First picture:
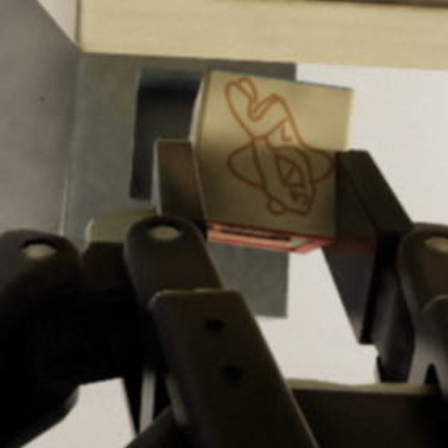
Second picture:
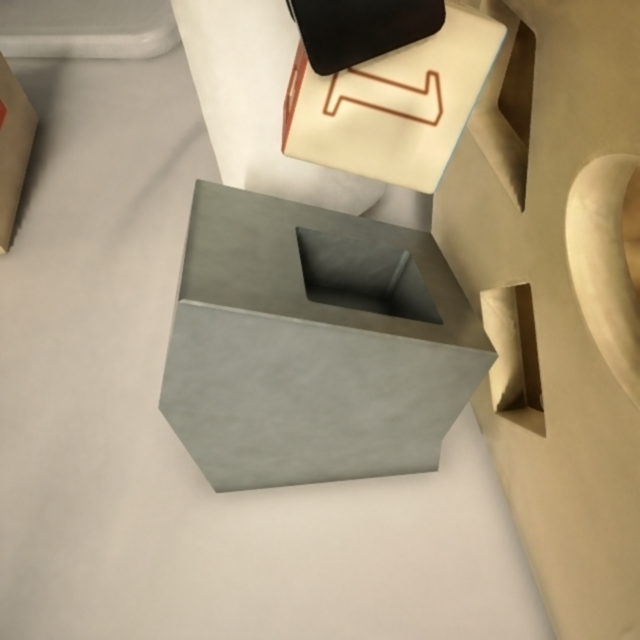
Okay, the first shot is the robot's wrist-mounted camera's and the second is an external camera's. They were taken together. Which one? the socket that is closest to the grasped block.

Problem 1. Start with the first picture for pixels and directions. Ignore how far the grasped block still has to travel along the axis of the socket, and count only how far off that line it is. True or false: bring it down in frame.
False
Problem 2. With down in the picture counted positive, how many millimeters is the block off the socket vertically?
18.1 mm
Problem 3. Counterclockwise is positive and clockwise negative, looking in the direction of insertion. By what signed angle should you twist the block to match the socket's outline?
+5°
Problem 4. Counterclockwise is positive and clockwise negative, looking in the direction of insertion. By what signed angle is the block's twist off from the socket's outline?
-5°
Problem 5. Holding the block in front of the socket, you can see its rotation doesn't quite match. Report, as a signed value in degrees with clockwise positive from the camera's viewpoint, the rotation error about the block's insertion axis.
+5 degrees
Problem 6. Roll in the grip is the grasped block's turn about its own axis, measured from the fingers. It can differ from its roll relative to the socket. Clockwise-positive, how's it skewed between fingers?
+7°
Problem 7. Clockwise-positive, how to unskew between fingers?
-7°
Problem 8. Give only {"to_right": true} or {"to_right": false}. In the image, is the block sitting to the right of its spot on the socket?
{"to_right": true}
